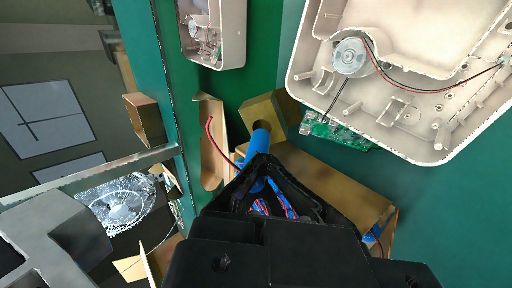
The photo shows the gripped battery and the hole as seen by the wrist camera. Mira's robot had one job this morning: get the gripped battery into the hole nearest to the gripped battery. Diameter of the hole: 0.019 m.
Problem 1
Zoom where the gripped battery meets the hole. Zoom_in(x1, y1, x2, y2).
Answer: zoom_in(220, 80, 320, 180)
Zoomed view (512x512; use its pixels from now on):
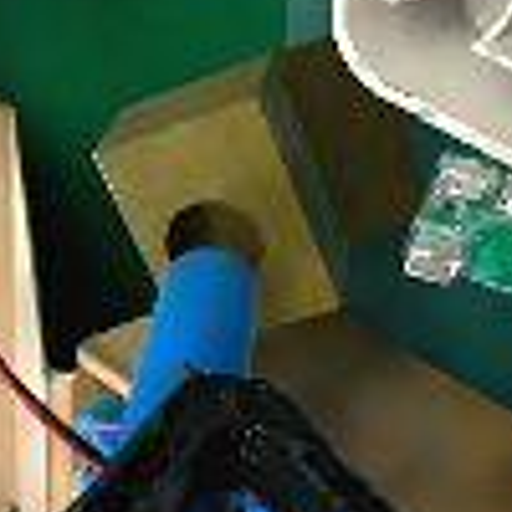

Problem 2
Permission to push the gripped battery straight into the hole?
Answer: Not yet. Tilt the gripped battery's rear end 3 deg left, pivoting on its leading end. Shift the gripped battery 2 mm left and 5 mm toward the camera. Then push it straight in.
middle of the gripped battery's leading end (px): (210, 289)
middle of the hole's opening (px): (214, 246)
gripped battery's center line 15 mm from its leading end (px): (201, 331)
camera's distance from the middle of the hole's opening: 18.8 cm
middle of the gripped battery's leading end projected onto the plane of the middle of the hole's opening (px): (215, 273)
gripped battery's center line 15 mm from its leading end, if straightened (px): (197, 332)
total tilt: 3 deg
